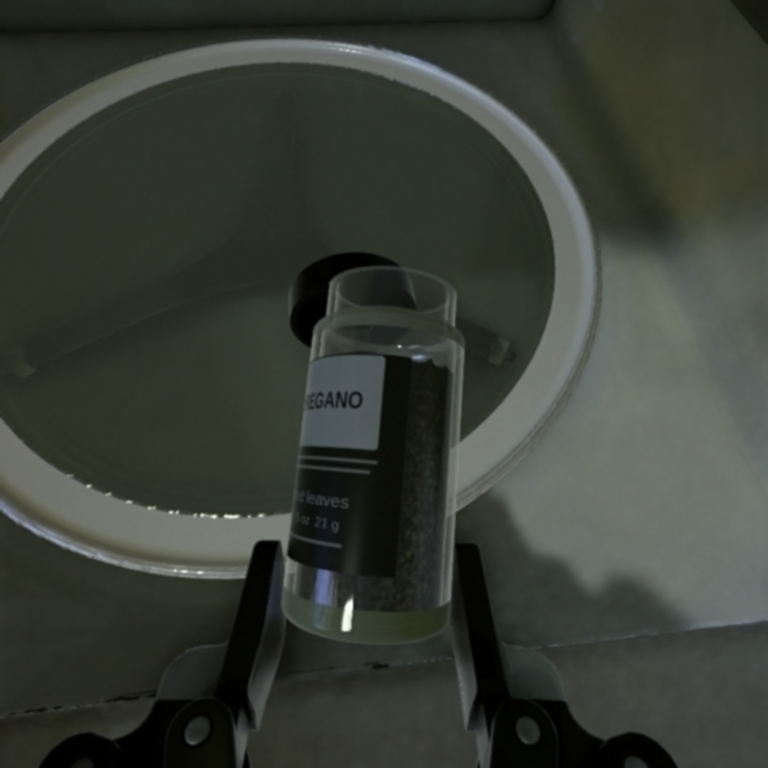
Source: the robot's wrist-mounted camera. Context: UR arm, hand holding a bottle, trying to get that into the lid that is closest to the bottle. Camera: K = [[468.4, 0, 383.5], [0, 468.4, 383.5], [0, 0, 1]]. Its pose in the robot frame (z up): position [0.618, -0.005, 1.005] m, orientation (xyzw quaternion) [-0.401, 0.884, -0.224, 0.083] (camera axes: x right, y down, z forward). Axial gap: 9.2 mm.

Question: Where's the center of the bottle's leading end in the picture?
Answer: (392, 293)
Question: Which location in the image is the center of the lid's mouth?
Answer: (354, 321)
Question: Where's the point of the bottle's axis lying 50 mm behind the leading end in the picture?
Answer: (378, 463)
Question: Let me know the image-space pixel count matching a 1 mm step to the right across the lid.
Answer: 2.9
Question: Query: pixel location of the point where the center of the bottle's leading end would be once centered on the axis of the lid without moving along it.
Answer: (357, 343)
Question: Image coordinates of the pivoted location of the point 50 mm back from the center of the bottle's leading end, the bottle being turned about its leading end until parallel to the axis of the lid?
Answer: (420, 451)
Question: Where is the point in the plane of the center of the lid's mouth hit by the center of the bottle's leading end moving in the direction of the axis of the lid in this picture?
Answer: (388, 270)
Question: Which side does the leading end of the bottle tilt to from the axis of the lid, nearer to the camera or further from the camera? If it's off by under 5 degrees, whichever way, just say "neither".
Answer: nearer
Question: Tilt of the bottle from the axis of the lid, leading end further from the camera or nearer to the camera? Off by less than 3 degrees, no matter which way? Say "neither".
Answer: nearer
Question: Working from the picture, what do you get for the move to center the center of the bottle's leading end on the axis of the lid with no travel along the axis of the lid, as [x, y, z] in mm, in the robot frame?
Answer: [5.9, 9.5, -24.8]
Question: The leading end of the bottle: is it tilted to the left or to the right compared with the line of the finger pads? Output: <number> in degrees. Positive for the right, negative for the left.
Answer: 4
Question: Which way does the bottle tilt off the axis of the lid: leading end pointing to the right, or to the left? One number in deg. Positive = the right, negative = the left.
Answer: 13
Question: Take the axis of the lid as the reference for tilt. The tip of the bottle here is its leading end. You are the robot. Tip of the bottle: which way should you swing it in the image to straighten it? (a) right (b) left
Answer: b
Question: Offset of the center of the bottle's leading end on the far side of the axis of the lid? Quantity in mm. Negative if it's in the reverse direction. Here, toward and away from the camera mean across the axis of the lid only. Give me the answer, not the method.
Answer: -24
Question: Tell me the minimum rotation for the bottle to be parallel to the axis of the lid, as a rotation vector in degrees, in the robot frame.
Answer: [10, 15, 12]
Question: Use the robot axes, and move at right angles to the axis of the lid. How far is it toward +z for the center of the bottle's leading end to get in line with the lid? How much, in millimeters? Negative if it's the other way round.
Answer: -25
